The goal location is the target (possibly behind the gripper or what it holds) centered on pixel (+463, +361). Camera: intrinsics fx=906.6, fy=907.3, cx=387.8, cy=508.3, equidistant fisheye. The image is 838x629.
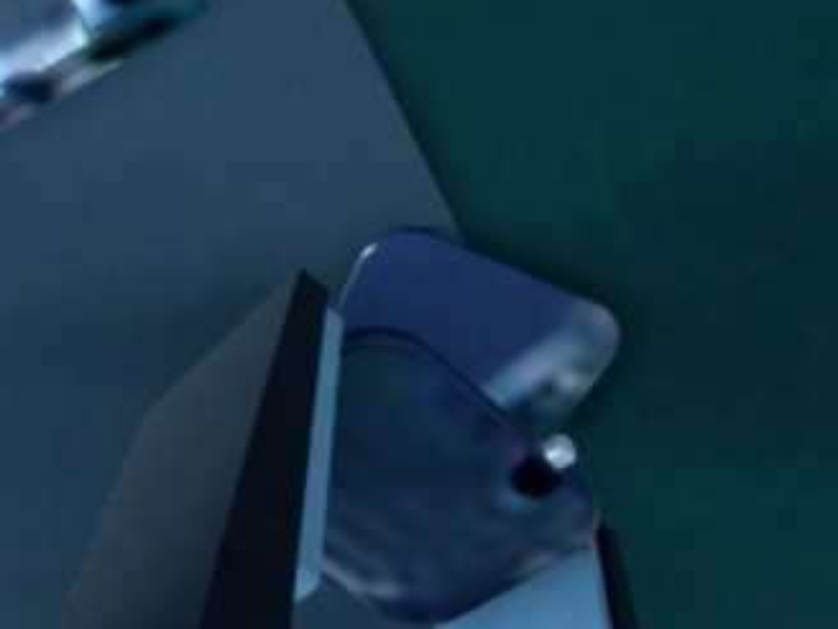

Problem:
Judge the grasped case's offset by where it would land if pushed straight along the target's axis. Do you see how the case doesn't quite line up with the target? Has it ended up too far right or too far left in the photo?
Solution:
It's ended up too far left.
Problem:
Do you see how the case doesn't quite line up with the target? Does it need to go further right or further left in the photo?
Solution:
It needs to go further right.
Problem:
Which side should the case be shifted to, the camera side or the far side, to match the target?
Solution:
The far side, 12.1 mm.
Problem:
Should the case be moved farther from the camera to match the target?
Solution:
Yes
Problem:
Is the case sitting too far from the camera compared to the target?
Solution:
No
